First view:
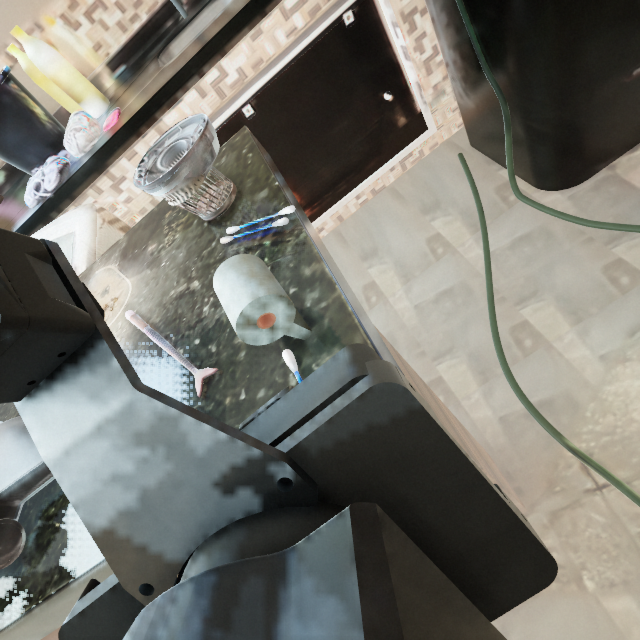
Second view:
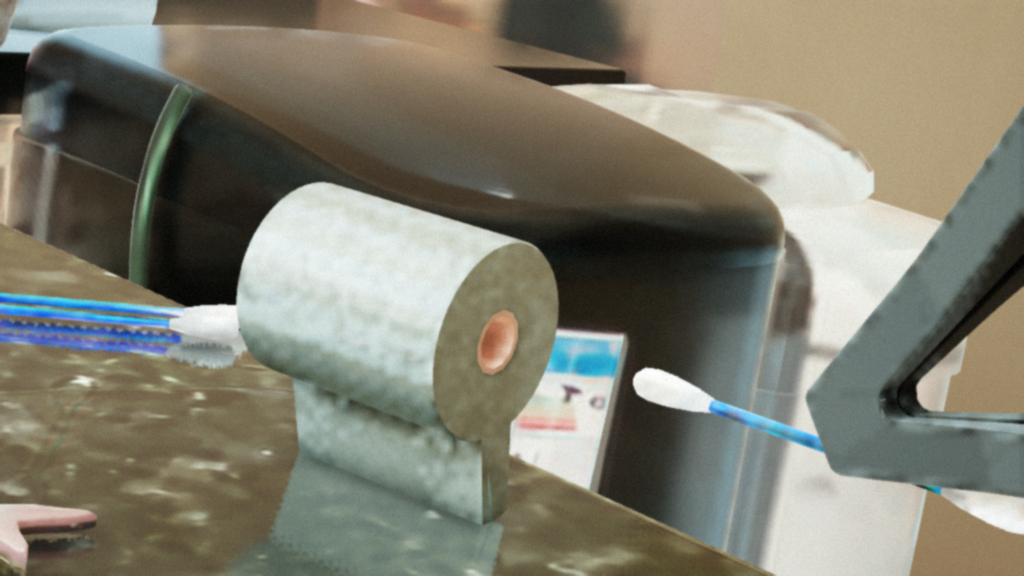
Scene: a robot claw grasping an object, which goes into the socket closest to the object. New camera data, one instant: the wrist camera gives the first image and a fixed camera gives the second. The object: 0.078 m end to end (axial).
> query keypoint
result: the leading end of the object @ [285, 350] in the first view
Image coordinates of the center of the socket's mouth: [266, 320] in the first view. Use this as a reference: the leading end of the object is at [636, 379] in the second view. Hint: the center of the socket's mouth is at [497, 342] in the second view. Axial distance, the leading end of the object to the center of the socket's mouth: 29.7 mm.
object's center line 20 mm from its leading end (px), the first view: [298, 377]
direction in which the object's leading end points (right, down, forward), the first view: [-0.39, -0.63, 0.67]
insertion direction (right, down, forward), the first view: [-0.44, -0.59, 0.68]
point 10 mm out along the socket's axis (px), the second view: [541, 357]
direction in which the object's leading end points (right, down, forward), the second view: [-0.75, -0.25, 0.61]
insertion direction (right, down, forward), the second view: [-0.79, -0.25, 0.55]
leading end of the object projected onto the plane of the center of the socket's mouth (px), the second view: [502, 334]
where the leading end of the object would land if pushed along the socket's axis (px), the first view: [266, 318]

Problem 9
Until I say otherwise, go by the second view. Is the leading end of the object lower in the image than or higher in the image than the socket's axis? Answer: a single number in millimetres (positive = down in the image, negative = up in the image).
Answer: -1.7

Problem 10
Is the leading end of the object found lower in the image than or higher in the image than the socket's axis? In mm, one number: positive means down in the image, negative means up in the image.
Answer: -1.7

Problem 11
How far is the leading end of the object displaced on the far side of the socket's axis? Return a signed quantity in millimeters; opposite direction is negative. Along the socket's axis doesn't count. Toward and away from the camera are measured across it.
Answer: 0.5

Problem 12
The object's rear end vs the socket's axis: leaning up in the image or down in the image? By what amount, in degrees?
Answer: down, 1°

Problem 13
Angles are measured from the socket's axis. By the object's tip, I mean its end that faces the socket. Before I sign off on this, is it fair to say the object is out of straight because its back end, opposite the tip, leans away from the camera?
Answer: No

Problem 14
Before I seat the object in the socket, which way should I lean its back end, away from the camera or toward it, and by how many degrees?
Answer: Away from the camera, by 4 degrees.
